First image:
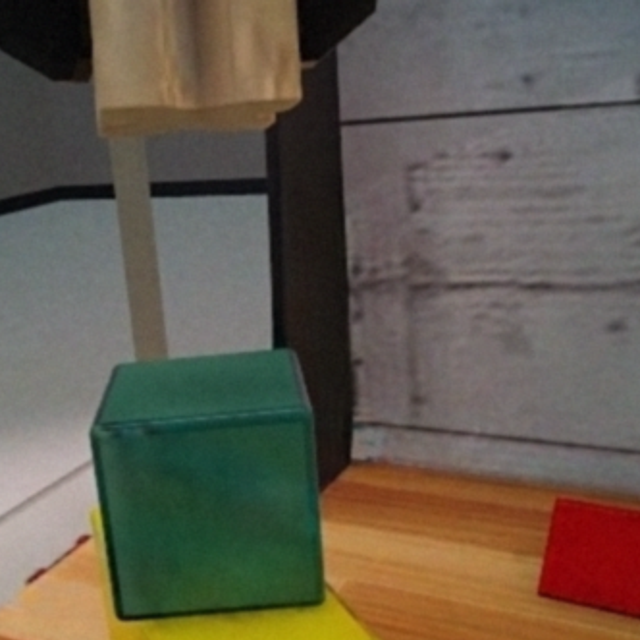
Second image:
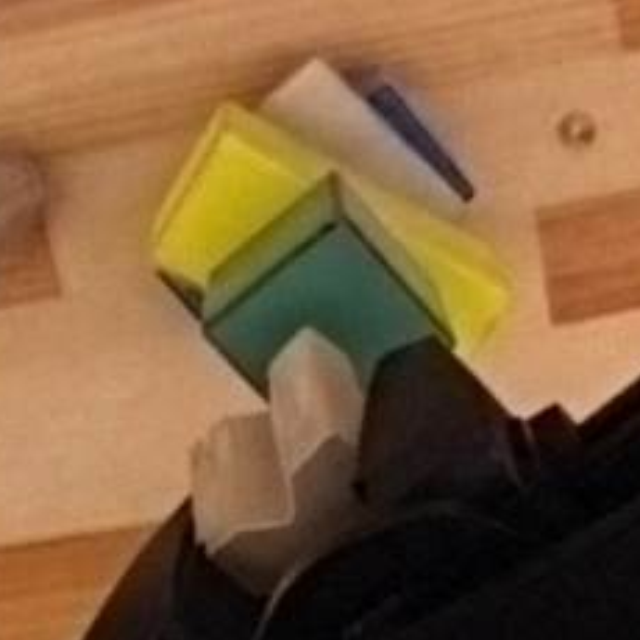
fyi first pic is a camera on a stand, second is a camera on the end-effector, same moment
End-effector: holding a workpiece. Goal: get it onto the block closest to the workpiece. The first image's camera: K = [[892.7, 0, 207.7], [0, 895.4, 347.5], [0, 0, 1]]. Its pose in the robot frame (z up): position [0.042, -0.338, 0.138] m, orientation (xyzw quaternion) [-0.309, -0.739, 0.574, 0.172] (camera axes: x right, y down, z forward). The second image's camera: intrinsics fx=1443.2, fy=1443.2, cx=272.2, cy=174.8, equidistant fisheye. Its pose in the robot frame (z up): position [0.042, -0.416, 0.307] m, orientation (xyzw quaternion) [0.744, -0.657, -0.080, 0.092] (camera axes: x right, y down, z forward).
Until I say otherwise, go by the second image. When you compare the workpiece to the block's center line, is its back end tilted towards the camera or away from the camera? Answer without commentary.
away

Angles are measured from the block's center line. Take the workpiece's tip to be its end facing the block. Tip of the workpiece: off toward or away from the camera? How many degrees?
Toward, 9.1°

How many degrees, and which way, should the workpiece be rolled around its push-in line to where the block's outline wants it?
8.7° clockwise.

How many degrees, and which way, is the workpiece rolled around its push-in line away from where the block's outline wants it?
8.7° counterclockwise.

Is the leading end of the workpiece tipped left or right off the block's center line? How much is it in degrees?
4.8 deg left

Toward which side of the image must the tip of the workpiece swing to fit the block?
Right

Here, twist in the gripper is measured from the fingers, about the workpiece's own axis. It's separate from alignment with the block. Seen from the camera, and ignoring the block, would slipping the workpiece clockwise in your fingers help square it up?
Yes
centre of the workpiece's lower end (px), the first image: (192, 121)
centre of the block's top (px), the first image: (201, 382)
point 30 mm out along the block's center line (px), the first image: (178, 173)
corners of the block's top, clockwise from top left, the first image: (112, 361), (295, 344), (313, 408), (86, 428)
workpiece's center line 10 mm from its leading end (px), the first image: (187, 42)
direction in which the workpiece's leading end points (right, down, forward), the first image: [0.07, 0.99, 0.11]
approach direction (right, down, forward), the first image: [0.10, 0.95, 0.28]
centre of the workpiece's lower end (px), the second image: (314, 438)
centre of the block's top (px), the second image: (329, 340)
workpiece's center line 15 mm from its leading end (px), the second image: (329, 504)
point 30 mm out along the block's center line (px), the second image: (338, 417)
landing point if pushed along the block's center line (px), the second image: (307, 340)
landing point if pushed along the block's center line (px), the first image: (219, 385)

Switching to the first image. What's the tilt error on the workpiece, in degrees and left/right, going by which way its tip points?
1.8° left
